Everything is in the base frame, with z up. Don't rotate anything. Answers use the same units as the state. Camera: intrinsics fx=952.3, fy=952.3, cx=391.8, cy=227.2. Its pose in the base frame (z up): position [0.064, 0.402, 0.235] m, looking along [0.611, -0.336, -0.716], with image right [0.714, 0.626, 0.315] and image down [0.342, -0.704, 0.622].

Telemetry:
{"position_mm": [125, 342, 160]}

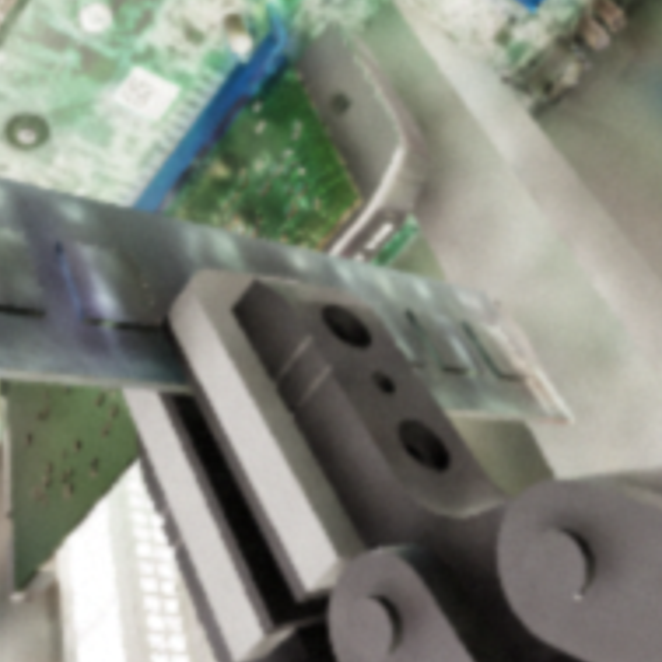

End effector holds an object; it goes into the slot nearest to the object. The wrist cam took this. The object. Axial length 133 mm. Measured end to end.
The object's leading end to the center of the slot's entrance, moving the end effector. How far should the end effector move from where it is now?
[5, -3, -4]
